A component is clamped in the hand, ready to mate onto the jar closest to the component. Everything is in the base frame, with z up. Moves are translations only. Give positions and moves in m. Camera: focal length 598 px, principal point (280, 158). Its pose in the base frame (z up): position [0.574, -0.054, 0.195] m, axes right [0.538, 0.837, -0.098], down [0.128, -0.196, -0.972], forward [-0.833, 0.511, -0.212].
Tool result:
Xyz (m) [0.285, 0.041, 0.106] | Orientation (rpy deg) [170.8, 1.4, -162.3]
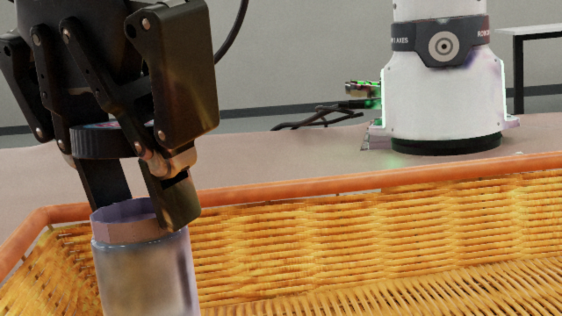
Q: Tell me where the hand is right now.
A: [0.285, 0.041, 0.106]
